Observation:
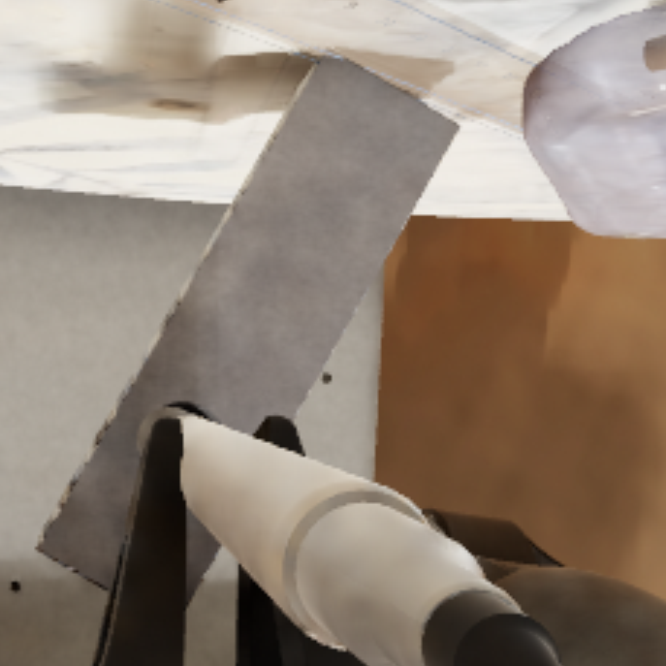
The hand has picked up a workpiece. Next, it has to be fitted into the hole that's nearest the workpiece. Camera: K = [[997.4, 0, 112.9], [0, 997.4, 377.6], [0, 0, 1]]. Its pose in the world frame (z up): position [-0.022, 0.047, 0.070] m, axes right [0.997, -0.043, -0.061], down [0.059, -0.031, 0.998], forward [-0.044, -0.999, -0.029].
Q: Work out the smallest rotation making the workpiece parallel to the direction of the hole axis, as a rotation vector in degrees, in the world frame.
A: [-2, 0, 1]
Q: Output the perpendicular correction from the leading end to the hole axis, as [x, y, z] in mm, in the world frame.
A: [4.0, -0.3, 1.7]
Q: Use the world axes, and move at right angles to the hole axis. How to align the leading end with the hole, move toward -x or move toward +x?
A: +x
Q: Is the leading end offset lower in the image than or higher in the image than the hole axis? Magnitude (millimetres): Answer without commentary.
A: Higher, 1.9 mm
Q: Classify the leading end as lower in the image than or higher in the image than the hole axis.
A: Higher
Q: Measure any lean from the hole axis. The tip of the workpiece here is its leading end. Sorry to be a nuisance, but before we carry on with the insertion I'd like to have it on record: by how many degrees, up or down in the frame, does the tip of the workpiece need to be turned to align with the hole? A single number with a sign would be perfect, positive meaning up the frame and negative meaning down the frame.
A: -2°
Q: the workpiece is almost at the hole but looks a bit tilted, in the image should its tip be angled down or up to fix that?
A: its tip should be angled down.
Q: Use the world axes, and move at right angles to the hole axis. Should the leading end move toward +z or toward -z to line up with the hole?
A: +z
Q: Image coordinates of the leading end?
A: (168, 439)
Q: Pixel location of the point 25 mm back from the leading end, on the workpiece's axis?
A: (185, 450)
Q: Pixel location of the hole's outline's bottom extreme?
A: (183, 492)
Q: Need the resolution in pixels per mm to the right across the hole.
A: 5.0
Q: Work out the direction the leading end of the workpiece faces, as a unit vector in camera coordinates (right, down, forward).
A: [-0.06, -0.02, 1.00]
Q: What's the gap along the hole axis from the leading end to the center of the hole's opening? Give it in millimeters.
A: Can't tell exactly when looking along the axis: probably 0 to 20 mm. A side view would help.
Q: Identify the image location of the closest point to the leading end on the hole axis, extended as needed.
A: (189, 449)
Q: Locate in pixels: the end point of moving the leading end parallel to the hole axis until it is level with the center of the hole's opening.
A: (163, 437)
